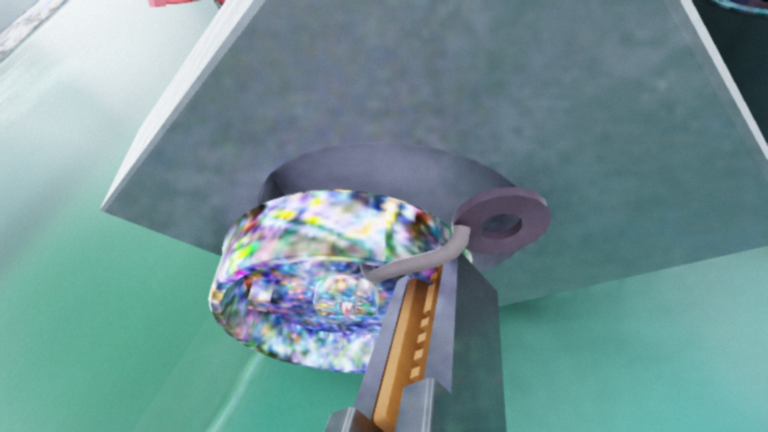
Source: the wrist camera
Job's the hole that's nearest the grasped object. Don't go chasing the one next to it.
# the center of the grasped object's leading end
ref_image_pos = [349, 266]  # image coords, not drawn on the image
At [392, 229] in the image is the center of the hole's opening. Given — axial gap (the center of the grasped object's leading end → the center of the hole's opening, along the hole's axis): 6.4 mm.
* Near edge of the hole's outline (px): [409, 143]
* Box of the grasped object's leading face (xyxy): [229, 186, 469, 319]
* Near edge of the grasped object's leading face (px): [353, 186]
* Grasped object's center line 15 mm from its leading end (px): [344, 310]
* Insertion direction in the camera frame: [0.09, -0.86, 0.51]
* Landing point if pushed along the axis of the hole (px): [352, 247]

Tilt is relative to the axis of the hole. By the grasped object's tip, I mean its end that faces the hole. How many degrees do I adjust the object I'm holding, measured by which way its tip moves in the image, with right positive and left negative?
2°

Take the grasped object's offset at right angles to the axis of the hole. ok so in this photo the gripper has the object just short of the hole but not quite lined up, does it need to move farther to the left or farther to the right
farther to the right

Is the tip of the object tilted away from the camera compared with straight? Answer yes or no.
yes

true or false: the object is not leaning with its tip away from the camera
false

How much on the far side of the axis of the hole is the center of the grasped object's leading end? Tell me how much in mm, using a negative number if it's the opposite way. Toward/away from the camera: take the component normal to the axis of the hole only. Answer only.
15
